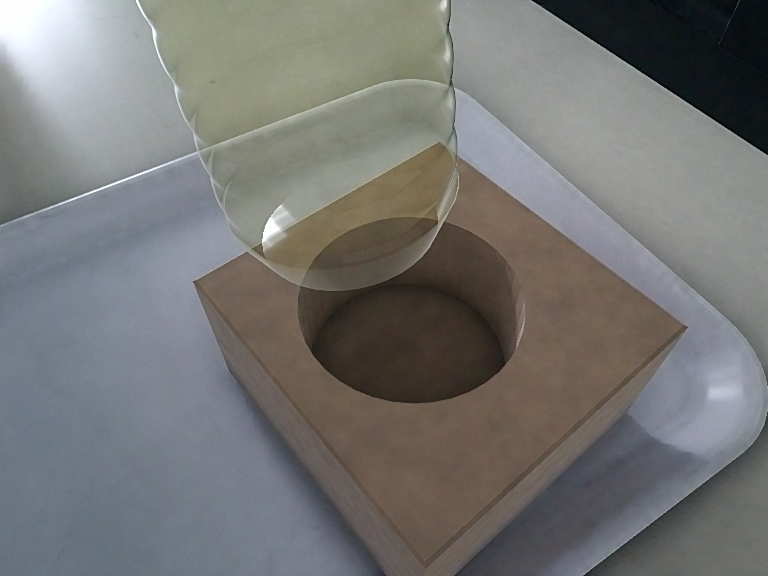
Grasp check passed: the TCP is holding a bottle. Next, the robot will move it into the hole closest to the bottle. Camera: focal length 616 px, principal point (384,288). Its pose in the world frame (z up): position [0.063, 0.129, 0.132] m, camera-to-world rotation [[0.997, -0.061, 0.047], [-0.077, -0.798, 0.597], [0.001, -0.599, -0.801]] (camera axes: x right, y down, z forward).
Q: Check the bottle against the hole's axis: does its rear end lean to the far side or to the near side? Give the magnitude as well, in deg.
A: 7 deg to the far side

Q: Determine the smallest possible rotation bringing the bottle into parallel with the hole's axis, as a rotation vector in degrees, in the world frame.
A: [7, 7, 0]

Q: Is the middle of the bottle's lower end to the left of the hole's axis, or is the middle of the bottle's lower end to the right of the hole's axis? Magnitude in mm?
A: 15 mm left

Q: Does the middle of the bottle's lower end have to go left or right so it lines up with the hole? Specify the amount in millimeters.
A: 15 mm right

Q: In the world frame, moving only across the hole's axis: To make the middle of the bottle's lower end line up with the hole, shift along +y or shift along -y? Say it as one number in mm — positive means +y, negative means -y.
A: -17

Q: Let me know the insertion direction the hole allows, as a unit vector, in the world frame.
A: [0.00, 0.00, -1.00]

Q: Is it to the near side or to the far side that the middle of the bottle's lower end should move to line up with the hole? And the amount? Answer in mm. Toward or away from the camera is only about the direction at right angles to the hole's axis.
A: 16 mm to the near side
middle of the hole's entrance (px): (411,299)
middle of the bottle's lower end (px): (349,226)
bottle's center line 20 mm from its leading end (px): (334,158)
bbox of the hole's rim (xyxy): [297, 217, 525, 402]
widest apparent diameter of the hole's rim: 228 px
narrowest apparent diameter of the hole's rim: 185 px
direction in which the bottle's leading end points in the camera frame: [0.12, 0.68, 0.72]
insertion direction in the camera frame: [0.00, 0.60, 0.80]
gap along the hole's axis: 10 mm
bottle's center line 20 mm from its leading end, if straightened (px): (345,164)
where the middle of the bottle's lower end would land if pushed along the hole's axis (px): (351,251)
